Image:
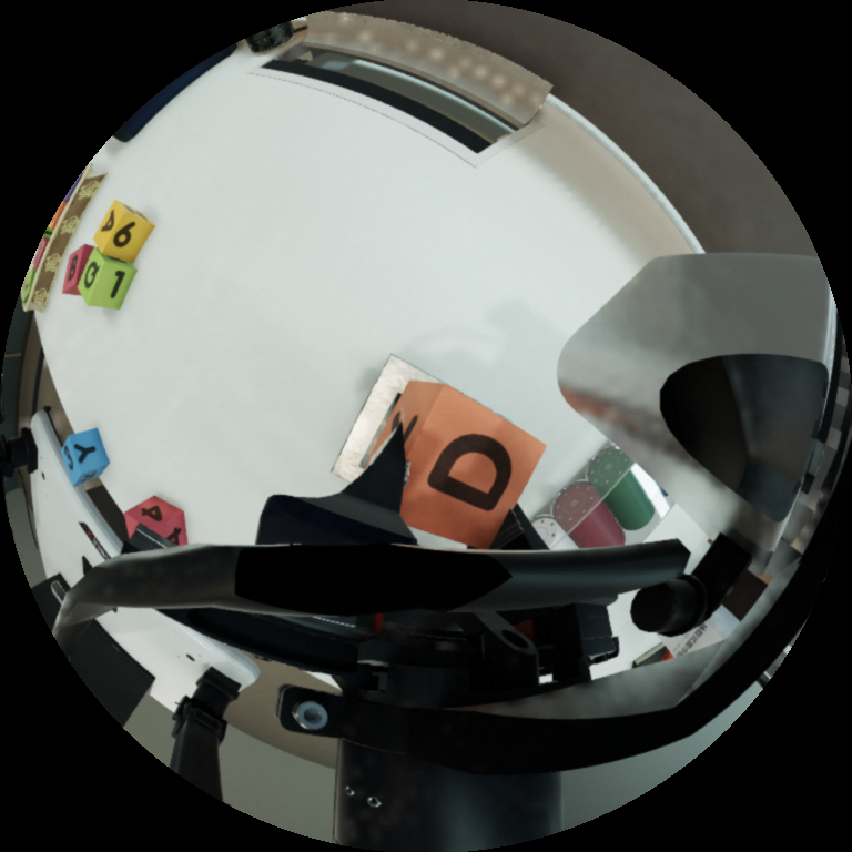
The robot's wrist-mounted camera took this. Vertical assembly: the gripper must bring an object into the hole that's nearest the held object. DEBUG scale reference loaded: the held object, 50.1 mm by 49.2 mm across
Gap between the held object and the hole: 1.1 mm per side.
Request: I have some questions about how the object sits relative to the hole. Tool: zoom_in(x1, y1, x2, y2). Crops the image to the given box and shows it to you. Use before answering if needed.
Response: zoom_in(300, 300, 540, 540)
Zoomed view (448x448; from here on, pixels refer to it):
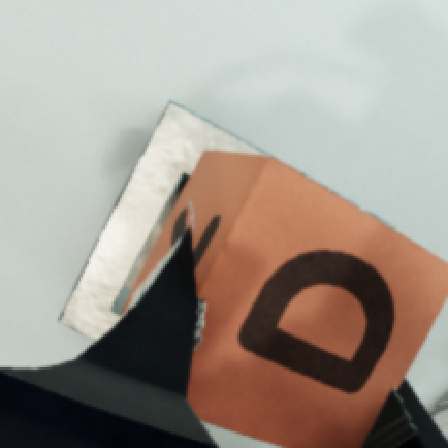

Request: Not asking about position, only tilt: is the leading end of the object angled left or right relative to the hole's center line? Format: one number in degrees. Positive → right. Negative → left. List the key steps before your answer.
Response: Leading end at (241, 271)
50 mm back along its center line: (316, 332)
If it were straight, that would be at (251, 335)
The difference has a component of 66.0 px right
At about 5.24 px/mm, that's 66.0 / 5.24 = 12.6 mm
Its tail end leans asin(12.6 / 50) = 15° that way, so its leading end points left
Final answer: -15

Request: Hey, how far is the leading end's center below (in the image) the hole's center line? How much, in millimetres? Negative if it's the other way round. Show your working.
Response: Leading end at (241, 271), hole at (216, 281)
Gap along the axis ≈ 22.6 mm
Pushed straight in, it lands at (238, 254)
Its miss has a component of 27.7 px up in the image
Scale that way ≈ 3.06 px/mm
Offset = 27.7 / 3.06 = 9.1 mm
Final answer: -9.1

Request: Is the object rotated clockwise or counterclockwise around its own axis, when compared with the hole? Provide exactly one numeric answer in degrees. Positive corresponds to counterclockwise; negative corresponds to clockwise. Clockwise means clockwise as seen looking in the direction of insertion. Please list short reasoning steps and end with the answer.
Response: Across its leading end, its midline runs from (200, 348) to (282, 192)
Matched to the hole, that would run from (200, 348) to (282, 192)
So it's rolled about 0°
Final answer: 0
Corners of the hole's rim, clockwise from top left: (182, 171), (327, 250), (248, 381), (109, 310)
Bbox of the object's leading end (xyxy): [119, 148, 351, 377]
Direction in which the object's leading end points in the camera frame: [-0.28, -0.17, 0.94]
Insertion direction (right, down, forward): [-0.03, -0.18, 0.98]
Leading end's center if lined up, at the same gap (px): (216, 302)
